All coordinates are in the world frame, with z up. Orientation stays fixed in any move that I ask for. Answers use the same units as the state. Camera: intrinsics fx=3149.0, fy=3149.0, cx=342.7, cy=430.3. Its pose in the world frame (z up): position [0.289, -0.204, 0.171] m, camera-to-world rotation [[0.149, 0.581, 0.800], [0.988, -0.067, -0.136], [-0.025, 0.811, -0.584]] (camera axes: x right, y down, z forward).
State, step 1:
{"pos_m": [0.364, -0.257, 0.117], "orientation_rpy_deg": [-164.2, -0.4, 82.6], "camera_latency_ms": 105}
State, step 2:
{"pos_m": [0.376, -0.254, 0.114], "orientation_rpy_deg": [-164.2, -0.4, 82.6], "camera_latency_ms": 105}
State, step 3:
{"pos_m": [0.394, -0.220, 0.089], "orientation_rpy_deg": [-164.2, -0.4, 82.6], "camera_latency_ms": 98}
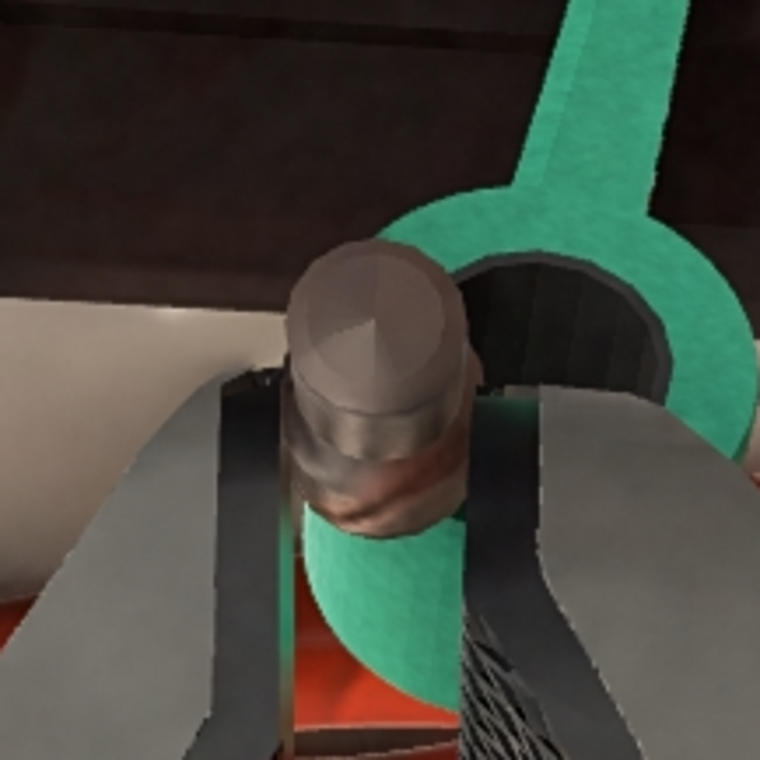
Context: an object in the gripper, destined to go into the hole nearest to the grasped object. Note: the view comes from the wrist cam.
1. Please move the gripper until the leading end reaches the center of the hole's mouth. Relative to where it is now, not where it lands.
[0.003, 0.007, -0.007]
